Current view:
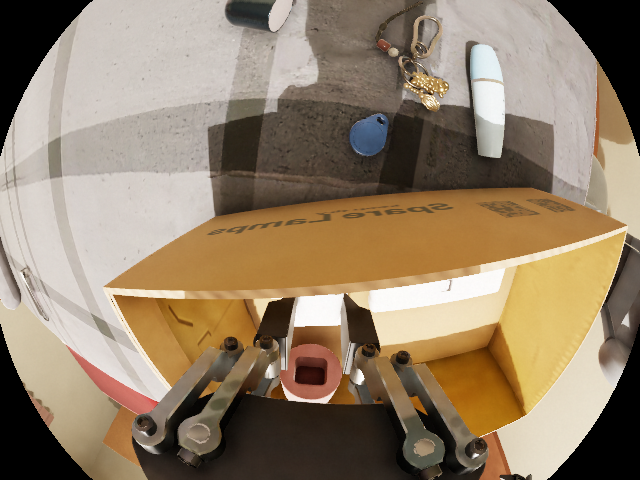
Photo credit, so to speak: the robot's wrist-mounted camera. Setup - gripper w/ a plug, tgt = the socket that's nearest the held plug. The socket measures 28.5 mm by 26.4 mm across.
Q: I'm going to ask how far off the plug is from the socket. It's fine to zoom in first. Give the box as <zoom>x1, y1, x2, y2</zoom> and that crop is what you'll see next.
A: <zoom>240, 250, 410, 420</zoom>
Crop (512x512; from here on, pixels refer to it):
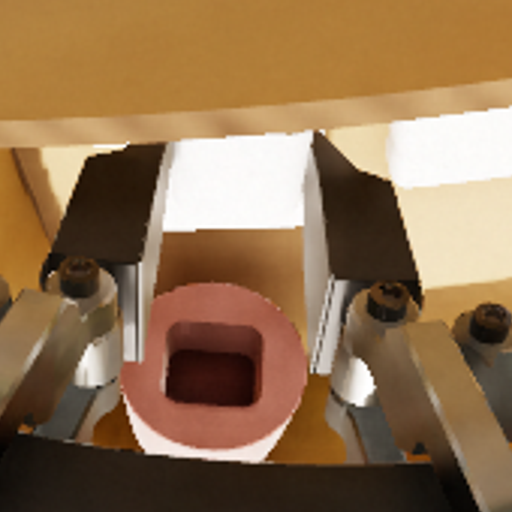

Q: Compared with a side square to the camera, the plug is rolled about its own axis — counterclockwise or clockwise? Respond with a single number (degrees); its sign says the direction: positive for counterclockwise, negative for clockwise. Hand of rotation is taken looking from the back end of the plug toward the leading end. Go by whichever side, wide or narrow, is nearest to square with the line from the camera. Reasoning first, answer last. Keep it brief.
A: Across its leading end, its midline runs from (177, 173) to (295, 181)
Square to the camera, that would run from (177, 171) to (295, 183)
So it's rolled about 2° counterclockwise
So: 2

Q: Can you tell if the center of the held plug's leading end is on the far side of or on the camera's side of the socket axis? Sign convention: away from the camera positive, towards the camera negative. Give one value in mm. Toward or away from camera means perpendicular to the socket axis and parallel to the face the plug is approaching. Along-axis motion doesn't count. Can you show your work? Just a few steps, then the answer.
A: Leading end at (236, 178), socket at (213, 363)
Gap along the axis ≈ 70.0 mm
Pushed straight in, it lands at (220, 304)
Its miss has a component of 59.7 px away from the camera
Scale that way ≈ 3.04 px/mm
Offset = 59.7 / 3.04 = 19.6 mm
So: 19.6

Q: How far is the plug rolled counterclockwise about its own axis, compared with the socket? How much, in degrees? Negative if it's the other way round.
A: 1

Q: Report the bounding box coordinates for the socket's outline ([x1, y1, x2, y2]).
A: [158, 318, 264, 408]

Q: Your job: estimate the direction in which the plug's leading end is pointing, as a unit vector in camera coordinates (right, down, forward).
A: [-0.07, 0.84, 0.54]

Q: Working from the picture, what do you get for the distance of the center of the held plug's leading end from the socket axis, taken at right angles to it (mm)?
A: 19.7
